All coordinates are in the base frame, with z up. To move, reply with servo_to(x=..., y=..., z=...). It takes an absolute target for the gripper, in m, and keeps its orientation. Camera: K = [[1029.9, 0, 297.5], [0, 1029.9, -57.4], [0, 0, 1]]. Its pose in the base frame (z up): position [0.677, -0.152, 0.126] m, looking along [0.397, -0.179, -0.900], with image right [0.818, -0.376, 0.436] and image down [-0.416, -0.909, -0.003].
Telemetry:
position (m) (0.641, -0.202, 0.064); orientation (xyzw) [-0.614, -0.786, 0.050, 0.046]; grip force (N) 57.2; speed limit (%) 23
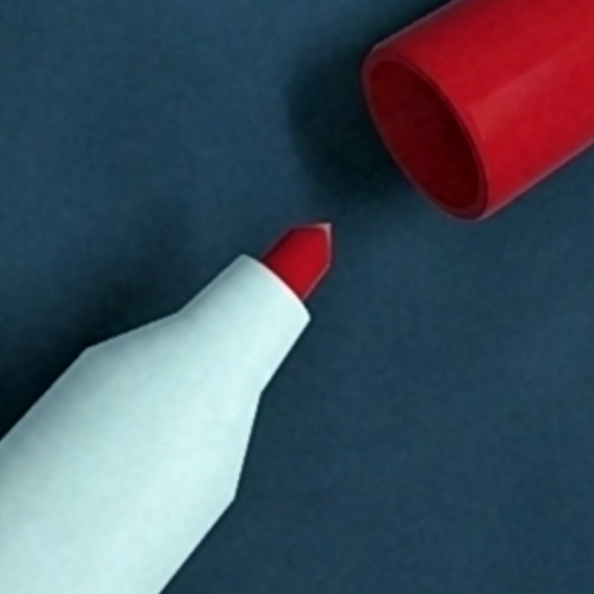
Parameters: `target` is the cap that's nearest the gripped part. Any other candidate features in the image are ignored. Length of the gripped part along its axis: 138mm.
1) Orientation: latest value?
[-0.614, -0.786, 0.050, 0.046]
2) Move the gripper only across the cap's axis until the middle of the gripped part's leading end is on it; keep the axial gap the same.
servo_to(x=0.641, y=-0.202, z=0.059)
